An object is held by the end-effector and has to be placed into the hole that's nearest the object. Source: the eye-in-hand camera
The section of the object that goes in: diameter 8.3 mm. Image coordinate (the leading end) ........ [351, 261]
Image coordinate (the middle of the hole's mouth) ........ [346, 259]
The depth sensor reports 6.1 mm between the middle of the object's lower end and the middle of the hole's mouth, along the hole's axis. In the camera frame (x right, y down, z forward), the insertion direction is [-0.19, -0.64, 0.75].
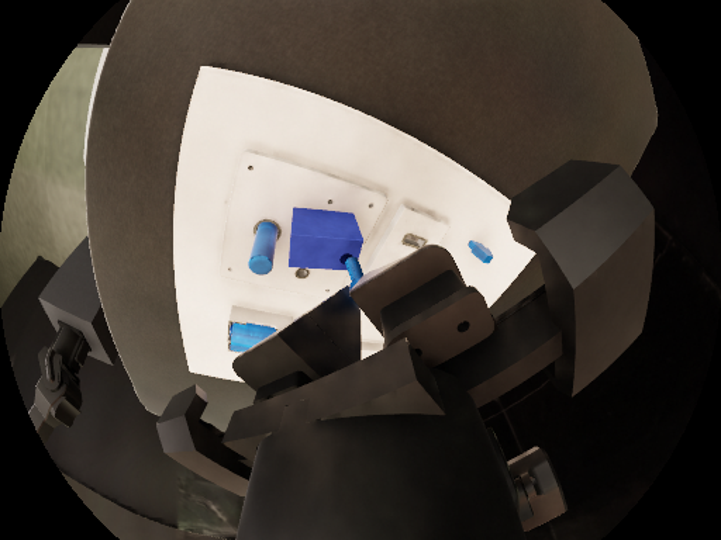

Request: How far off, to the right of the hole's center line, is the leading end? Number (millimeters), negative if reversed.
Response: 2.7

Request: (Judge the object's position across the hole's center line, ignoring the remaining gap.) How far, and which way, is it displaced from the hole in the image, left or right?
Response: 2.7 mm right

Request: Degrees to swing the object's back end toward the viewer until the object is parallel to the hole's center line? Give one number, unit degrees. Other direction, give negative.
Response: 5.6
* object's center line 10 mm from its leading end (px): [355, 272]
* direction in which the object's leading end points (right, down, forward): [-0.26, -0.69, 0.68]
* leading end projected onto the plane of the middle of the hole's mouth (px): [350, 255]
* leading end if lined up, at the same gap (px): [348, 265]
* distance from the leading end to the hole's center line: 3.5 mm
